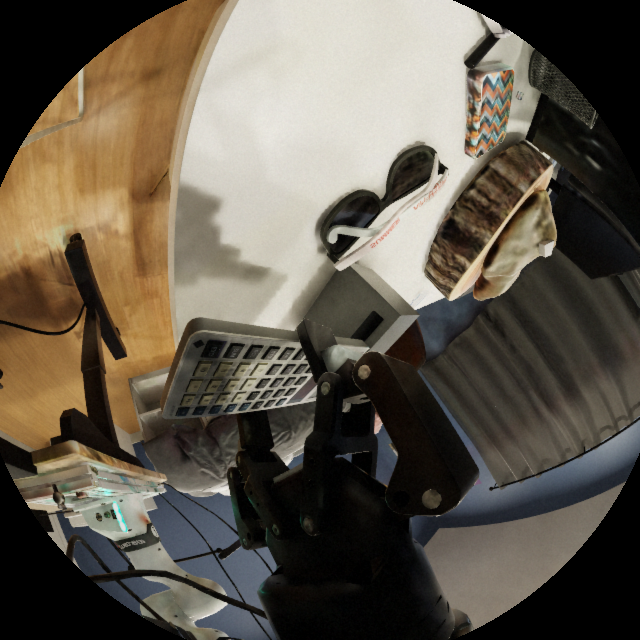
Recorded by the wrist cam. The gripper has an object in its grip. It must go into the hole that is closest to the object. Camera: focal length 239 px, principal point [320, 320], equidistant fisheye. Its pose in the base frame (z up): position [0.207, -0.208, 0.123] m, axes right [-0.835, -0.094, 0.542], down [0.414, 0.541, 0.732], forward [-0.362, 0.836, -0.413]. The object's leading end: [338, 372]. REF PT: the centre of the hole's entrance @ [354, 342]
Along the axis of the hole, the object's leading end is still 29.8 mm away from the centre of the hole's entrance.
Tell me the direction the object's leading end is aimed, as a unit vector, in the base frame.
[-0.75, 0.66, 0.11]
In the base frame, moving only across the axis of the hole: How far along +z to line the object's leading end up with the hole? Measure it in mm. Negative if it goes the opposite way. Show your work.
Move toward the bottom of the picture ≈ -20.9 mm, along [0.24, 0.34, 0.91]
Move to the far side ≈ -4.8 mm, along [0.52, 0.75, -0.41]
z: -20.9 × 0.91 + -4.8 × -0.41 = -17.1 mm
Final answer: -17.1
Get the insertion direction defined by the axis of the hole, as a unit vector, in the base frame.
[-0.82, 0.57, 0.00]
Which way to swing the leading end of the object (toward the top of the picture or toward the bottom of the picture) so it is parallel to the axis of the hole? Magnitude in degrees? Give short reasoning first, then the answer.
Leading end at [338, 372]
50 mm back along its center line: [295, 375]
If it were straight, that would be at [295, 386]
The difference has a component of 10.8 px toward the top of the picture
At about 1.48 px/mm, that's 10.8 / 1.48 = 7.3 mm
Its tail end leans asin(7.3 / 50) = 8° that way, so its leading end points toward the bottom of the picture
Final answer: 8° up
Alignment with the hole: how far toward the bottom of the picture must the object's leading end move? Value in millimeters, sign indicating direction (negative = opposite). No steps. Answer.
-20.9
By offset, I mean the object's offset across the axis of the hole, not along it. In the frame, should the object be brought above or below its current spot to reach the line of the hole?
Above
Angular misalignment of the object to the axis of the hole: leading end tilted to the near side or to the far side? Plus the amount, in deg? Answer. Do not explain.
3° to the far side
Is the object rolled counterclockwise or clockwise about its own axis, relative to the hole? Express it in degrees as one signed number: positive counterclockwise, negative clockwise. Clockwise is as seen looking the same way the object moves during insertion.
1
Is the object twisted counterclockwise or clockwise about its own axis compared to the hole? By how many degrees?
1° counterclockwise
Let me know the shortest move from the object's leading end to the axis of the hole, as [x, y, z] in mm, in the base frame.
[-7.5, -10.7, -17.0]
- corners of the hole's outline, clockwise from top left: [374, 309], [383, 319], [336, 372], [328, 362]
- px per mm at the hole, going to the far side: 0.9
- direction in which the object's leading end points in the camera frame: [0.62, 0.13, 0.77]
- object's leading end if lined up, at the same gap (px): [335, 346]
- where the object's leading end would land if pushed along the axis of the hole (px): [356, 365]
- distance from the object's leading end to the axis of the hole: 21.5 mm
